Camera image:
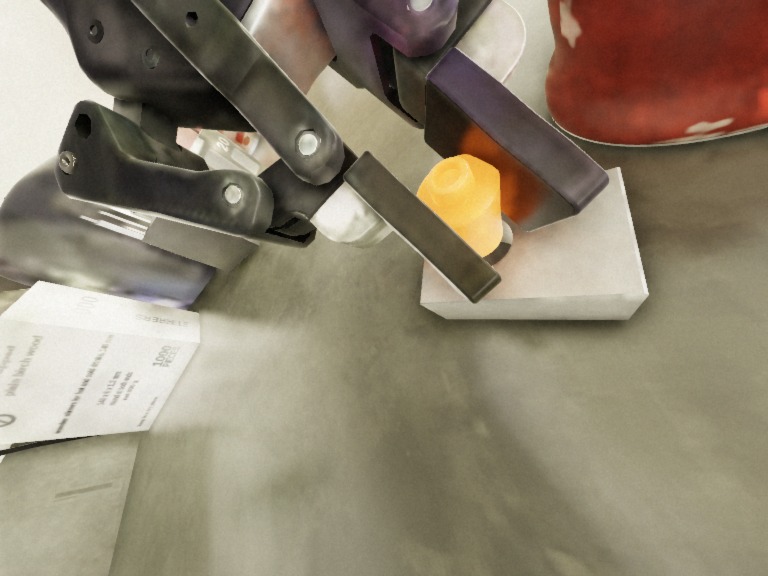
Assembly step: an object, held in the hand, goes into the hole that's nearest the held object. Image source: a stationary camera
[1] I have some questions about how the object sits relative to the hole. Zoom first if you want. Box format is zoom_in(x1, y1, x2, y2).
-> zoom_in(400, 150, 570, 320)
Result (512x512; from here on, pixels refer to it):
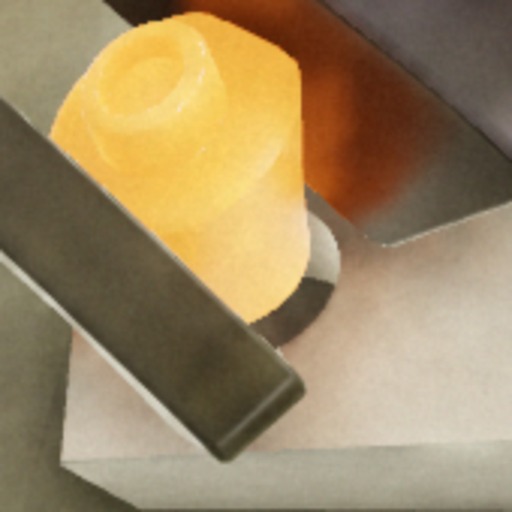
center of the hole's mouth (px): (240, 280)
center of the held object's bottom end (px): (223, 257)
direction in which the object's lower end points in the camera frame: [0.53, 0.24, 0.81]
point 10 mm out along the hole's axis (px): (209, 230)
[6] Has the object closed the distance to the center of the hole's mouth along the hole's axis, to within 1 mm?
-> no
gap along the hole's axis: 5 mm
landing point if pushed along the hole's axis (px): (237, 280)
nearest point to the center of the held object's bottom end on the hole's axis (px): (226, 257)
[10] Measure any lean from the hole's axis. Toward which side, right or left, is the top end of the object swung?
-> right
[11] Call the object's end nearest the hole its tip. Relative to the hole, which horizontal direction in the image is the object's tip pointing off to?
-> Left
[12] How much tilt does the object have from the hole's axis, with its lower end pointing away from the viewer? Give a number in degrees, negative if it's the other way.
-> +7
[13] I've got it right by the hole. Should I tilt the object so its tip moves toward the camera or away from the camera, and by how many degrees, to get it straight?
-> Tip toward the camera, 7°
